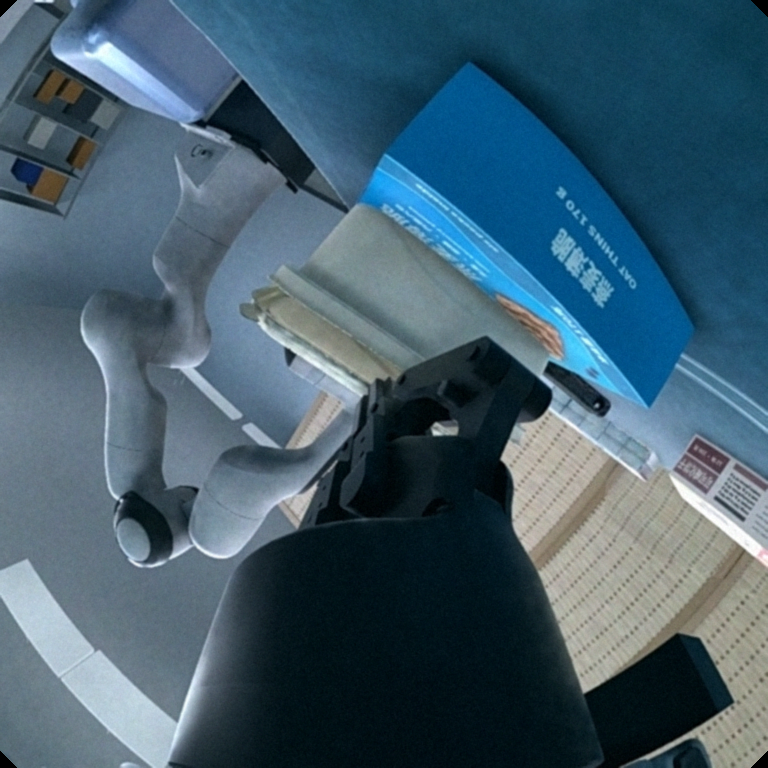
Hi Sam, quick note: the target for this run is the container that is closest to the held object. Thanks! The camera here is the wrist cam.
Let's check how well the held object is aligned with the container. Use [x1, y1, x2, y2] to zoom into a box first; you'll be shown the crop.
[170, 100, 620, 550]
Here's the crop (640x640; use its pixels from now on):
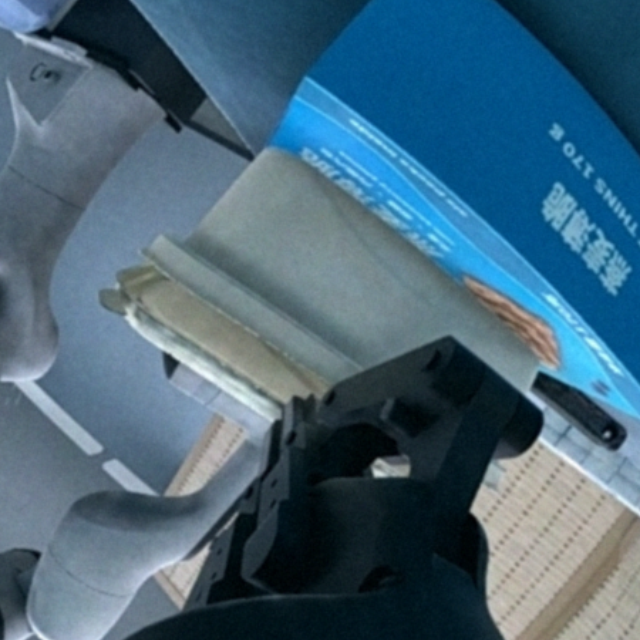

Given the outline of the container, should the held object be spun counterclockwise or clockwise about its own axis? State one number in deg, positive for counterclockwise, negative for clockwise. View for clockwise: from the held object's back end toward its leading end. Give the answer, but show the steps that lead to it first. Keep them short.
Across its leading end, its midline runs from x=144, y=260 to x=448, y=466
Matched to the container, that would run from x=139, y=263 to x=442, y=457
So it's rolled about 6° counterclockwise
=> -6

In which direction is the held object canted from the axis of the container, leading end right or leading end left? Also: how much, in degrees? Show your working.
Leading end at x=306, y=368
10 mm back along its center line: x=294, y=385
If it were straight, that would be at x=294, y=385
The difference has a component of 0.3 px left
At about 2.08 px/mm, that's 0.3 / 2.08 = 0.1 mm
Its back end leans asin(0.1 / 10) = 1° that way, so its leading end points right
=> 1 degree right

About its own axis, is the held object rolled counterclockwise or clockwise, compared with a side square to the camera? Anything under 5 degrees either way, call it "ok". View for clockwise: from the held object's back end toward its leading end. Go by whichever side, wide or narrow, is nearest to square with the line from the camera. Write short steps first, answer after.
Across its leading end, its midline runs from x=144, y=260 to x=448, y=466
Square to the camera, that would run from x=156, y=260 to x=455, y=479
So it's rolled about 11° clockwise
=> Clockwise

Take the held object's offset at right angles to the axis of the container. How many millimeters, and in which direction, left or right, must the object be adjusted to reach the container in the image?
3.8 mm, right

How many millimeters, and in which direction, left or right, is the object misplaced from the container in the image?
3.8 mm, left
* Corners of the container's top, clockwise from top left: x=125, y=251, x=163, y=244, x=415, y=415, x=521, y=515
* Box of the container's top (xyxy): [125, 244, 521, 515]
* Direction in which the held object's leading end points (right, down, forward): [0.58, -0.77, -0.26]
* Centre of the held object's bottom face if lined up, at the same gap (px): x=311, y=376
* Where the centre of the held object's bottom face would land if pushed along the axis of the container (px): x=317, y=354
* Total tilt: 6 degrees
